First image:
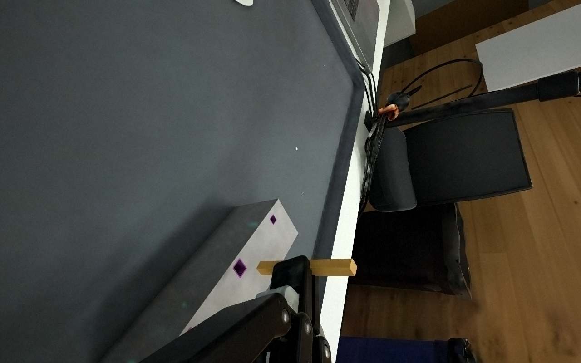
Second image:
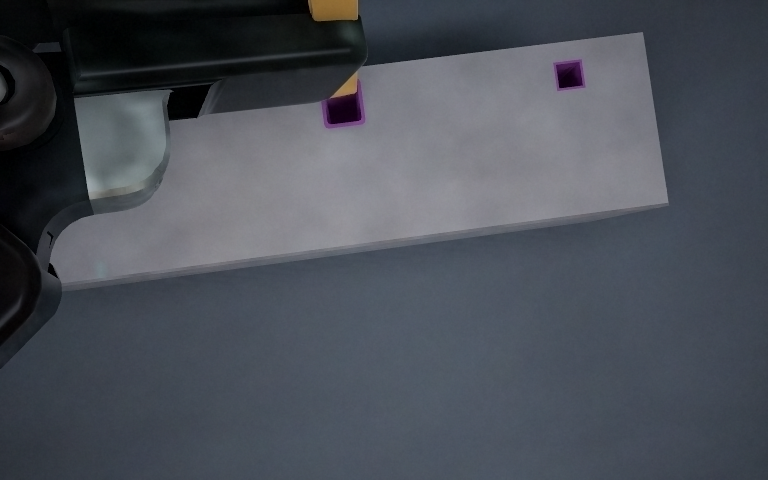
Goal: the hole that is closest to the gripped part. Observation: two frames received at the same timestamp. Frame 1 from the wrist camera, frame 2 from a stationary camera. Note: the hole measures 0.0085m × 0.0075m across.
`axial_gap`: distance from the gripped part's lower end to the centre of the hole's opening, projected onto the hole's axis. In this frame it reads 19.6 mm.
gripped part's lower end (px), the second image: (338, 77)
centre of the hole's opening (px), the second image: (342, 103)
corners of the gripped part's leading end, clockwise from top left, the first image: (260, 260), (266, 267), (262, 275), (256, 268)

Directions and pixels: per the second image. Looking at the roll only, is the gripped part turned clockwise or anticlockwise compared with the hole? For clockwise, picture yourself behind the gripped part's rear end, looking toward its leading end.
anticlockwise

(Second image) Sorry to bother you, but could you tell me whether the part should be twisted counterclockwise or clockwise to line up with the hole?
Clockwise
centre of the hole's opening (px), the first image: (239, 268)
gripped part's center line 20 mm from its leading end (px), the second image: (335, 42)

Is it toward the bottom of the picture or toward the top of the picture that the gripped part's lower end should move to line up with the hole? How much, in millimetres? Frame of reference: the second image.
0.0 mm
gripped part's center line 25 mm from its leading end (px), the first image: (293, 267)
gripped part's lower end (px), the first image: (261, 268)
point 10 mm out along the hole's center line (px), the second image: (341, 91)
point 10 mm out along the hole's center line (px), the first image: (250, 268)
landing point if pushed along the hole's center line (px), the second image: (341, 103)
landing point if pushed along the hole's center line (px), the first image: (239, 268)
